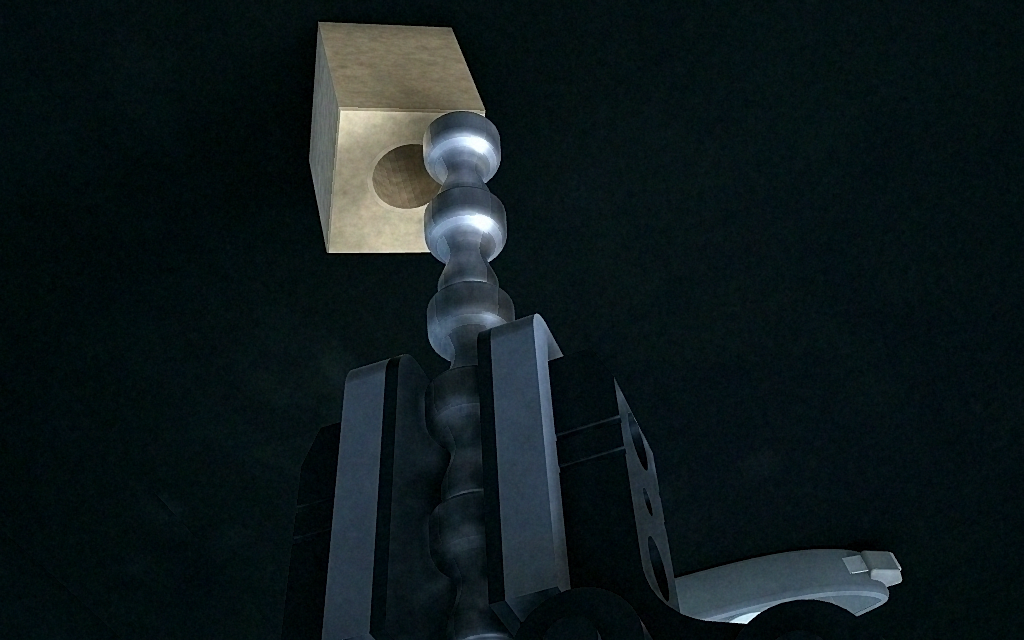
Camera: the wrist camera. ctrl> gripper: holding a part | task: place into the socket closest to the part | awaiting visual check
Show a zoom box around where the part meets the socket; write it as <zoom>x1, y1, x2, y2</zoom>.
<zoom>190, 0, 680, 490</zoom>
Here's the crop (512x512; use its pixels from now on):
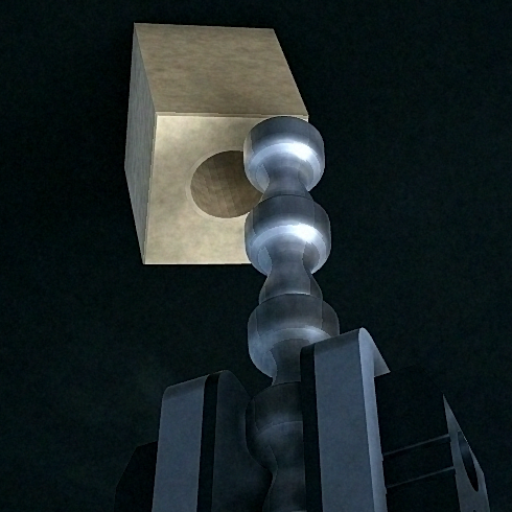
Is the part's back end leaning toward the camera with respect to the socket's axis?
No
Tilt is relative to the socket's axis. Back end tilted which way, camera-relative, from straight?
Away from the camera.
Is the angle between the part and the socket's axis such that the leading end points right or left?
Right
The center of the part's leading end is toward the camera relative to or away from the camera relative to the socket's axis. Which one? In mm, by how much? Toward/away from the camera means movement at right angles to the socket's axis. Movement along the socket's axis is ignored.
10.2 mm toward
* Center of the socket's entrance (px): (230, 185)
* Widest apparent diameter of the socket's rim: 80 px
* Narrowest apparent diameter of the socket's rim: 66 px
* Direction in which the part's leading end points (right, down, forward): [-0.06, -0.73, 0.68]
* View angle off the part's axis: 39°
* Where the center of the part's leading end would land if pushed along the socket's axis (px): (270, 109)
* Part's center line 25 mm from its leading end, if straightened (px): (323, 255)
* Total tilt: 12°
